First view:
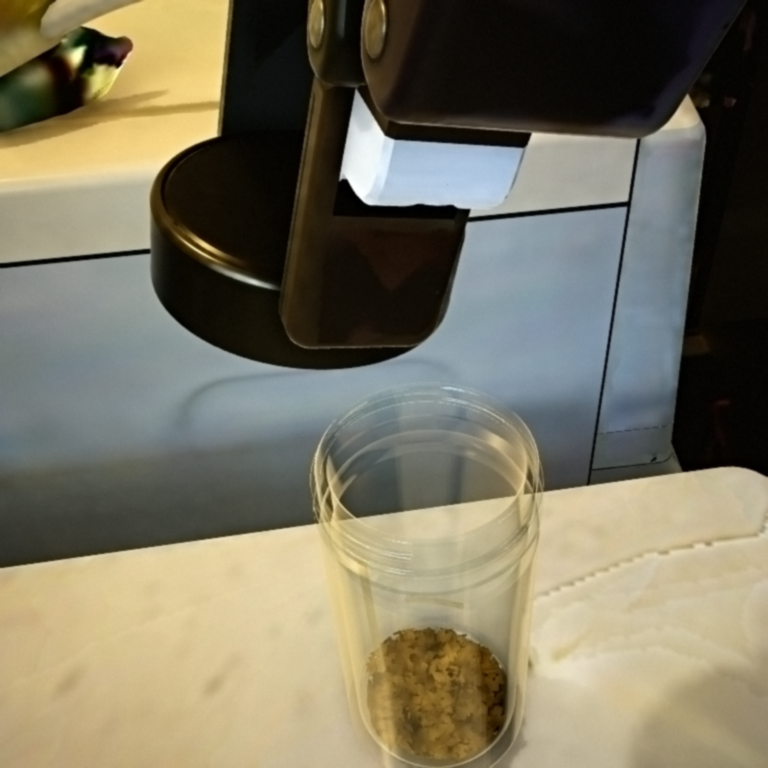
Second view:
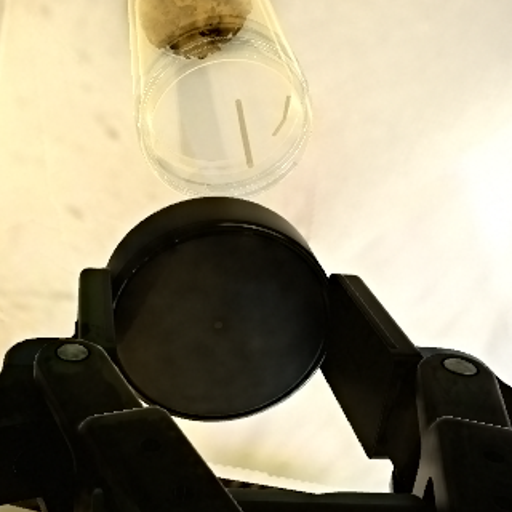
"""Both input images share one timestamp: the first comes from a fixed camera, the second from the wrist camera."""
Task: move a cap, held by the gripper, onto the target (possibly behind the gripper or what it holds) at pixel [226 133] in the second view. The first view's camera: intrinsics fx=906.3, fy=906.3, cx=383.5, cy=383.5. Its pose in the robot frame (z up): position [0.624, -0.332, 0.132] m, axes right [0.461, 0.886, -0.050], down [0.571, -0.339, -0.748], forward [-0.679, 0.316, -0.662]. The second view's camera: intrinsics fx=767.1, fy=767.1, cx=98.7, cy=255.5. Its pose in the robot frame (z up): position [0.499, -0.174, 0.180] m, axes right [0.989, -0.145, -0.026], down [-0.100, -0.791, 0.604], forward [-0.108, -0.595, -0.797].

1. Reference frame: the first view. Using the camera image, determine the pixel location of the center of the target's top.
(426, 453)

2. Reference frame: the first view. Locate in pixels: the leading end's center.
(303, 274)

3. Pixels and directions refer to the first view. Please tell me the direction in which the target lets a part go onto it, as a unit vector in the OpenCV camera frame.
[0.05, 0.75, 0.66]

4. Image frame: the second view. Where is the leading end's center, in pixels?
(209, 297)

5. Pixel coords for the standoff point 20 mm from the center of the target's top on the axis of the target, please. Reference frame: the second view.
(235, 173)

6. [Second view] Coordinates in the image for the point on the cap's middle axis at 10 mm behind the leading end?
(215, 319)

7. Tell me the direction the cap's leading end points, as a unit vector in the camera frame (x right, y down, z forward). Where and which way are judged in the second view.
[-0.01, -0.43, 0.90]

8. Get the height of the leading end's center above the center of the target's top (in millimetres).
44

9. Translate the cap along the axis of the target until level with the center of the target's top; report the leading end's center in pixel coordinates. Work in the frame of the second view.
(195, 193)

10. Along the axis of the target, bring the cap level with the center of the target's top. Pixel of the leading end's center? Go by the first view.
(327, 456)

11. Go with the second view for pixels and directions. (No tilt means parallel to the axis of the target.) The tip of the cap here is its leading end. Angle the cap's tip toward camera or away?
toward

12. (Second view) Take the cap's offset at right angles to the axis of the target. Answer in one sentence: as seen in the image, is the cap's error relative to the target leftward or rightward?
Its error is leftward.

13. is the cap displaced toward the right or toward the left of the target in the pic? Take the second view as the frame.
toward the left

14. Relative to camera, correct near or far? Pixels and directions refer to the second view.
Near

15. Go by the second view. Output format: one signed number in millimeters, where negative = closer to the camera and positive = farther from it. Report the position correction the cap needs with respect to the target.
-16

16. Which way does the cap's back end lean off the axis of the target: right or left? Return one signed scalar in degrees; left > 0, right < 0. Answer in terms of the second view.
-5

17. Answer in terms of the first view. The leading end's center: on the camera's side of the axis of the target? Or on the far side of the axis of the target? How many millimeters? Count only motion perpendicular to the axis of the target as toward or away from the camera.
1 mm to the far side

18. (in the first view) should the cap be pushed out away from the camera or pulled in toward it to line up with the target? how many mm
pulled in toward the camera, 1 mm
